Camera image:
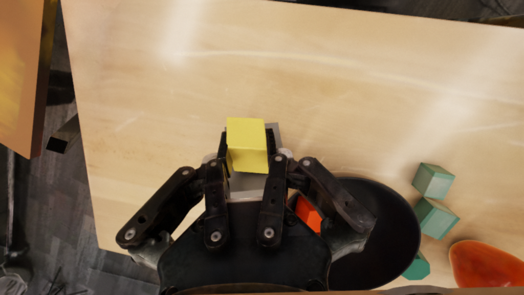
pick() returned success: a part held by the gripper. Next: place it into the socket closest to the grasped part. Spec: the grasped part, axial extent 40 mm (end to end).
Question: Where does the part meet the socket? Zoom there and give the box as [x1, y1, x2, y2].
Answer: [200, 110, 300, 210]
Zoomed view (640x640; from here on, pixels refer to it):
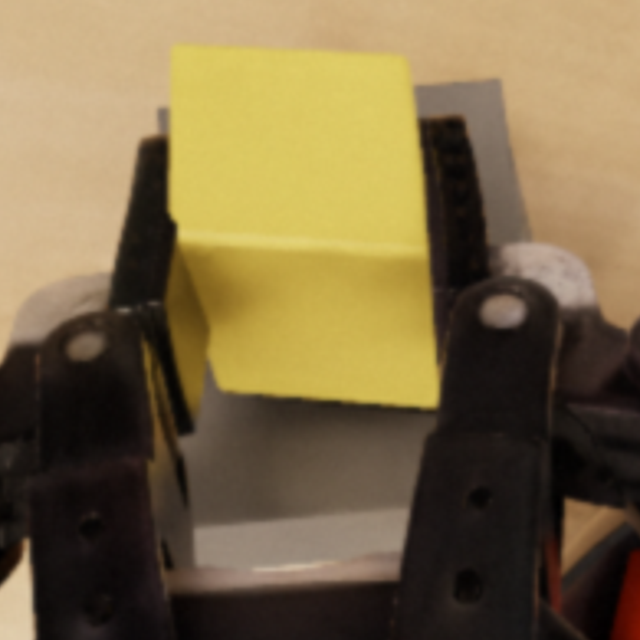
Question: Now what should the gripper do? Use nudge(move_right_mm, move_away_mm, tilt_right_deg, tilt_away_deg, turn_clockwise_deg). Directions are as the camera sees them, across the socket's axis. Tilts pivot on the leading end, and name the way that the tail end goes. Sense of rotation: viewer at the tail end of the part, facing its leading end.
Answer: nudge(0.4, 3.4, 1, -11, 0)
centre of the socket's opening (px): (323, 295)
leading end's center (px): (322, 306)
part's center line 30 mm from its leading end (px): (301, 186)
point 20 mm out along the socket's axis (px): (315, 242)
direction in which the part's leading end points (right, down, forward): [0.05, 0.57, 0.82]
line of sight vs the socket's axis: 22 degrees
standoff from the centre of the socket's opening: 4 mm
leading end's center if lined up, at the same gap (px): (321, 285)
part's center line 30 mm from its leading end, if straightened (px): (309, 222)
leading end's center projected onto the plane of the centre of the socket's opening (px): (324, 316)
